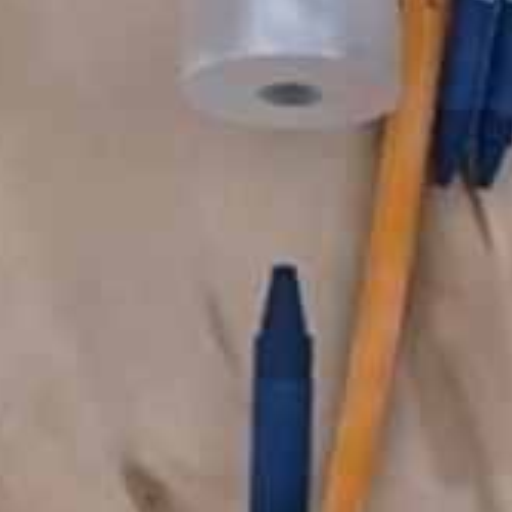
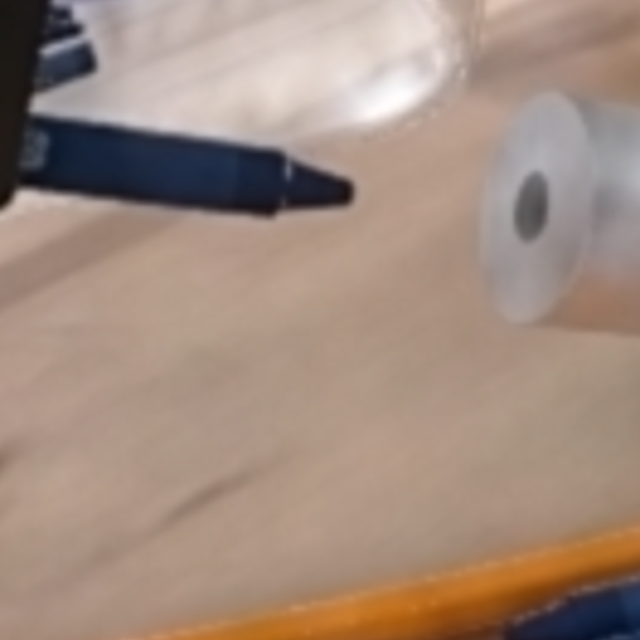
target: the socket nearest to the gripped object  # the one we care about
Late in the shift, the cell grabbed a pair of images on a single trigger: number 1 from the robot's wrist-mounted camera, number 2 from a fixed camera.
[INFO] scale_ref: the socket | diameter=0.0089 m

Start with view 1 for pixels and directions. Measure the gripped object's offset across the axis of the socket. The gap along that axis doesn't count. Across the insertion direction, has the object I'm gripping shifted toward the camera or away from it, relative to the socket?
It has shifted away from the camera.
